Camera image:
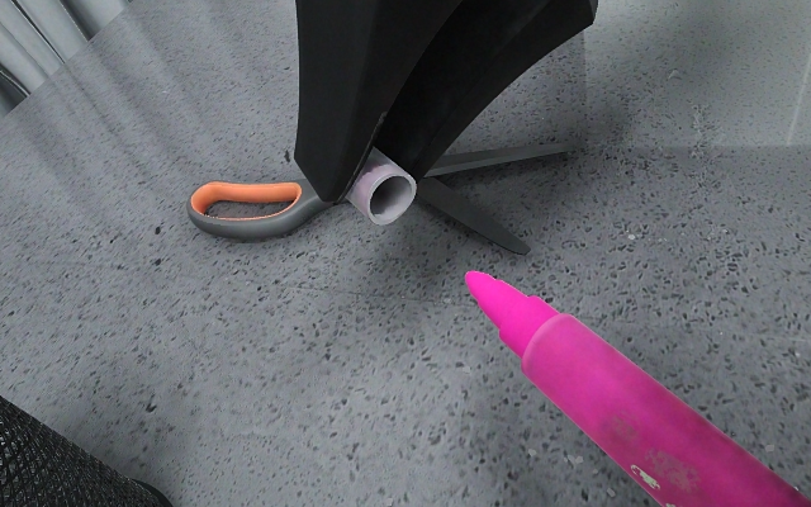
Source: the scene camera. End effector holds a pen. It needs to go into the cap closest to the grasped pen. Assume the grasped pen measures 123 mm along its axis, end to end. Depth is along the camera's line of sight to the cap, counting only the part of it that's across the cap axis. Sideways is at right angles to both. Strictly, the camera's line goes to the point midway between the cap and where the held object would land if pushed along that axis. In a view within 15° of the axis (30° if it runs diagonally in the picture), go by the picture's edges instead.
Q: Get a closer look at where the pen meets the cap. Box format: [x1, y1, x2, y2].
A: [290, 120, 580, 410]
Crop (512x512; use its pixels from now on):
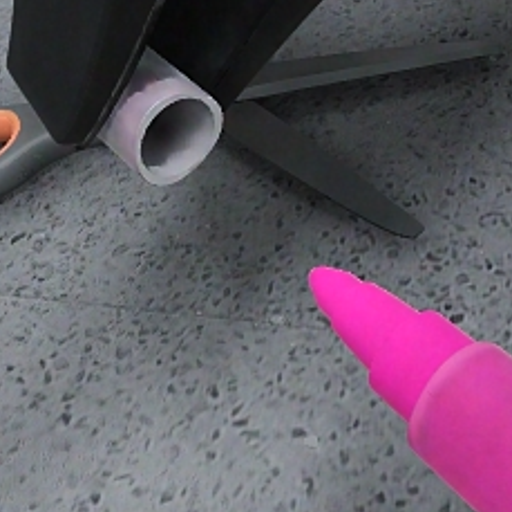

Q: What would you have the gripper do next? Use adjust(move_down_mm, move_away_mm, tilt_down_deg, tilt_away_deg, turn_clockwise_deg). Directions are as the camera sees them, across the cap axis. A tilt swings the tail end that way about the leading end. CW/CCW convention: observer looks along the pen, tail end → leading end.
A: adjust(-1.6, -2.8, 1, 2, 0)
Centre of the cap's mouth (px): (178, 138)
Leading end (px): (313, 272)
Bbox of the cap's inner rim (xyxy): [140, 98, 214, 176]
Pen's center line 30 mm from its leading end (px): (490, 424)
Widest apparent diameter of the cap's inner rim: 89 px
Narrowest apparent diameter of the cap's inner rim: 61 px
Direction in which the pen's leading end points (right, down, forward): [-0.56, -0.51, 0.66]
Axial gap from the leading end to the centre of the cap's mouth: 30.0 mm
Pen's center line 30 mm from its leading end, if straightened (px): (490, 428)
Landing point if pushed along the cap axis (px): (180, 155)
